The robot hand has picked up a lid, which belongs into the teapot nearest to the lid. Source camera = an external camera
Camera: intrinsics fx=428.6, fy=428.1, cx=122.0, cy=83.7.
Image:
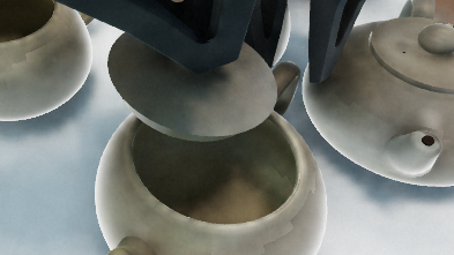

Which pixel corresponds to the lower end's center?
[186, 86]
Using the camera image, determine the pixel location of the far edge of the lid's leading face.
[192, 45]
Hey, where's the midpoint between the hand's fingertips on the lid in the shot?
[206, 51]
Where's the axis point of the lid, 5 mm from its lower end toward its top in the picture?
[190, 76]
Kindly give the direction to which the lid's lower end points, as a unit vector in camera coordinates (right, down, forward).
[-0.12, 0.72, 0.69]
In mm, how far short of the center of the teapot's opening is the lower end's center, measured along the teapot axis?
7 mm
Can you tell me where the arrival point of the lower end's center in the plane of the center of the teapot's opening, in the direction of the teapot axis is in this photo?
[185, 100]
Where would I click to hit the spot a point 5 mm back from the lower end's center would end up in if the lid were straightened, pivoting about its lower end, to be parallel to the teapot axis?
[187, 76]
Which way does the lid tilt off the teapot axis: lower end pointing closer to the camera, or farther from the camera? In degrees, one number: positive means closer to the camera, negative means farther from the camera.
3
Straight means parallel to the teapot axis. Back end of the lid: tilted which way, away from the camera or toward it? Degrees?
Away from the camera, 3°
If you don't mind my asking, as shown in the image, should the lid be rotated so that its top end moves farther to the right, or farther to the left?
Its top end should move 9° farther to the left.
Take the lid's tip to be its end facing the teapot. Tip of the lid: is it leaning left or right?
Left.
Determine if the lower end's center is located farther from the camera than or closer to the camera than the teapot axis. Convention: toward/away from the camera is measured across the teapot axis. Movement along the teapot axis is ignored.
farther
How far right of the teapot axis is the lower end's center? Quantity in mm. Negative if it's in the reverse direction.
-11
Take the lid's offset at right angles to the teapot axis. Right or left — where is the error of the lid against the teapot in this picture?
Left
